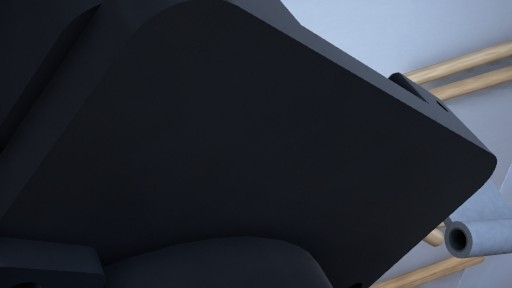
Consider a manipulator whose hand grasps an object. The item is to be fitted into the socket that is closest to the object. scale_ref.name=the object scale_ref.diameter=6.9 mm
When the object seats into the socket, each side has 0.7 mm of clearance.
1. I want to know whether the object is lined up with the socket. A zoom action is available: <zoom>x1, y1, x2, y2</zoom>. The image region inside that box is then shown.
<zoom>380, 188, 480, 288</zoom>
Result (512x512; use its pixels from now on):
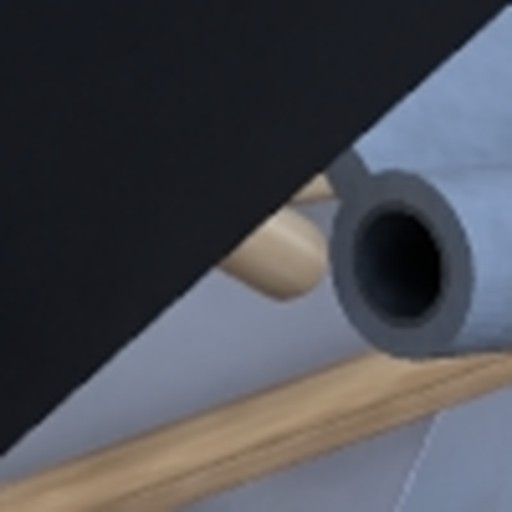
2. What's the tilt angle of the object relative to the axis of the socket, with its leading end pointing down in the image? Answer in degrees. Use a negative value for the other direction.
22
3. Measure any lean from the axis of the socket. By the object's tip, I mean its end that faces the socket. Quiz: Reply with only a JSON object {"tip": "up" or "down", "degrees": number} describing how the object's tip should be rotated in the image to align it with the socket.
{"tip": "up", "degrees": 22}
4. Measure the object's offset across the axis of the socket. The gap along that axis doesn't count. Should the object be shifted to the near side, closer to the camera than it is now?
Yes
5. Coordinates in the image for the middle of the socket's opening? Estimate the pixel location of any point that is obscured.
(399, 264)
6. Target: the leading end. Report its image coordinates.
(295, 263)
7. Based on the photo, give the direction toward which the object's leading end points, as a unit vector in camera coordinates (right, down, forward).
[0.74, 0.43, 0.52]
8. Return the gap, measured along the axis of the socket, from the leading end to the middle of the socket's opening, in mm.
4.2 mm
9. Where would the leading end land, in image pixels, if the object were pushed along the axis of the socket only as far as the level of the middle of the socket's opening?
(334, 260)
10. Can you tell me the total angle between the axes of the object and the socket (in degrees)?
25 degrees
